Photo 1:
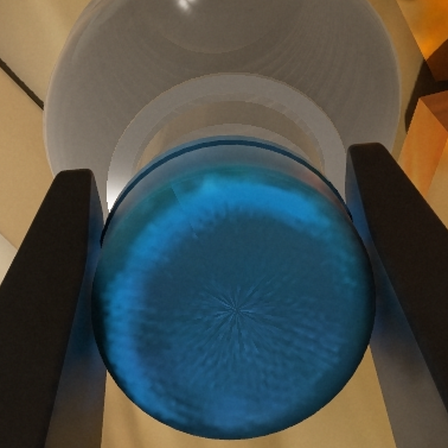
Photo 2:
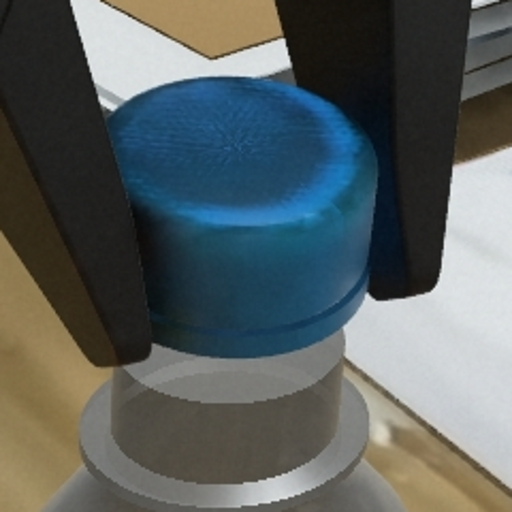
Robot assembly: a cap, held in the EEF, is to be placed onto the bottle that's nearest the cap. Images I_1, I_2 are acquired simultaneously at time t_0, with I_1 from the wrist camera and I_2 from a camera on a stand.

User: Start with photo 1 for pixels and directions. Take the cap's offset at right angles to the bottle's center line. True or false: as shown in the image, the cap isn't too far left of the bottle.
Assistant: False
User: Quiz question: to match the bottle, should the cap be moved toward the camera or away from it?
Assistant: Toward it
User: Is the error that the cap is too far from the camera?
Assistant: Yes
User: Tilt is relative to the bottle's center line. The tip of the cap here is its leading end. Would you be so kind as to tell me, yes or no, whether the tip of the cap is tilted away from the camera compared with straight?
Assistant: Yes
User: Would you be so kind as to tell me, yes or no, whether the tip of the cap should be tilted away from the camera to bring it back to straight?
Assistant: No
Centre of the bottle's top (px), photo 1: [229, 219]
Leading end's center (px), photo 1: [229, 263]
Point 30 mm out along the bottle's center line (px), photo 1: [248, 339]
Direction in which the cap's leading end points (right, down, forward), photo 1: [-0.07, -0.16, 0.98]
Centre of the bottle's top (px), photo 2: [229, 339]
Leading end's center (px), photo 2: [225, 266]
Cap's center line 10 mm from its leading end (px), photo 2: [230, 194]
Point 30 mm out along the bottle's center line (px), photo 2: [226, 97]
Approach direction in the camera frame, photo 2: [0.03, 0.88, 0.47]
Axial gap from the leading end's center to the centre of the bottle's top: 8 mm
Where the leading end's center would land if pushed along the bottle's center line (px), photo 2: [225, 327]
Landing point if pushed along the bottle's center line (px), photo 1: [225, 236]
